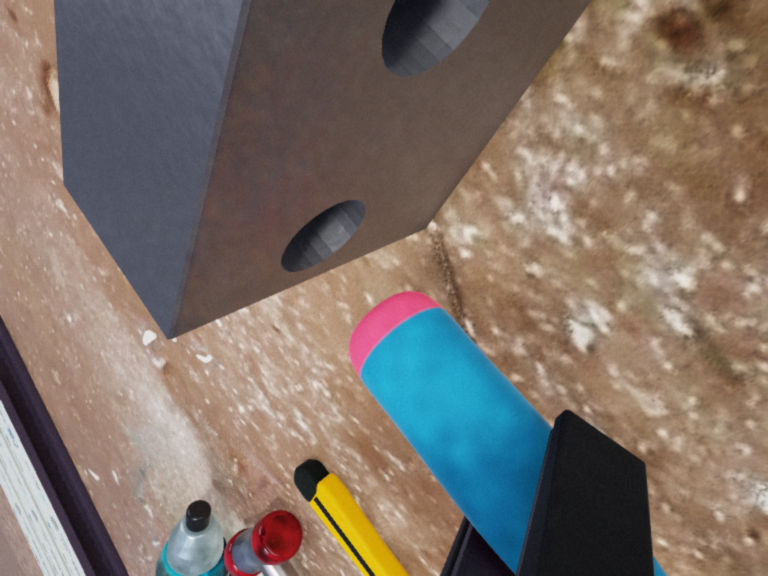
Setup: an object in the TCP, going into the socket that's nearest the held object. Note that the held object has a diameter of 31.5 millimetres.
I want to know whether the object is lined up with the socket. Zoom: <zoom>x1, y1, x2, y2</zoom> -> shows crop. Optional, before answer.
<zoom>180, 80, 650, 550</zoom>
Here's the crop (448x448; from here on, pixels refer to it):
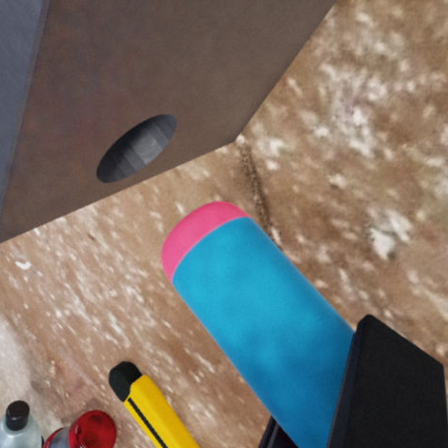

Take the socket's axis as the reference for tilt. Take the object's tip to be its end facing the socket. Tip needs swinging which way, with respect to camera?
Toward the camera.

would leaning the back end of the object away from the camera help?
yes

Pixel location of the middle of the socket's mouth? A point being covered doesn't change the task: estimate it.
(137, 149)

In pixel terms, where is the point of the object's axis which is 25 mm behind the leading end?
(244, 290)

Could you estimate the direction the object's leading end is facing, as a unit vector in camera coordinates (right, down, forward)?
[-0.58, -0.67, 0.46]

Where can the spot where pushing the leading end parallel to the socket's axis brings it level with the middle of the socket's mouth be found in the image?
(133, 154)
